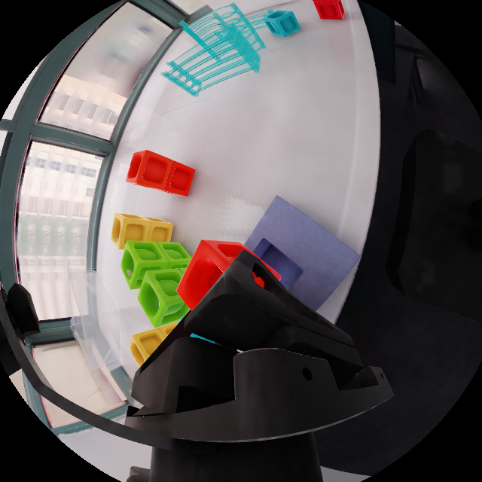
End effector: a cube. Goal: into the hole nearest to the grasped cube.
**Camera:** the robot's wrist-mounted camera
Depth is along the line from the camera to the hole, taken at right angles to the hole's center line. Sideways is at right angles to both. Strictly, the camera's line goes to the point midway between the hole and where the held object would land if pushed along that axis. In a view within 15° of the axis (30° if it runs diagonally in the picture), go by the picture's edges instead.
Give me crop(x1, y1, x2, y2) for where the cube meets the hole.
crop(160, 200, 310, 350)
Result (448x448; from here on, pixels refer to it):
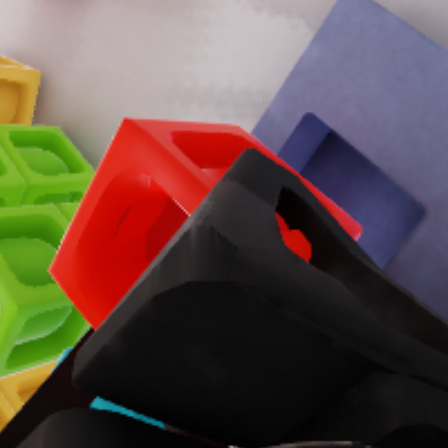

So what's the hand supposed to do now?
Shift the cube 8.6 mm nearer to the camera. Then slide it straight in.
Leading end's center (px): [254, 239]
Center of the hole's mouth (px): [320, 220]
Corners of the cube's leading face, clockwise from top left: [237, 121], [367, 228], [269, 353], [162, 246]
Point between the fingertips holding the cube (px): [207, 234]
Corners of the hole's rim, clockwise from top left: [307, 109], [429, 210], [331, 327], [227, 226]
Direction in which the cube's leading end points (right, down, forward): [0.52, 0.04, 0.86]
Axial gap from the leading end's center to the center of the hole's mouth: 24.2 mm
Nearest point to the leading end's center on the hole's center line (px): [281, 231]
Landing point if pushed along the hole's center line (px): [295, 227]
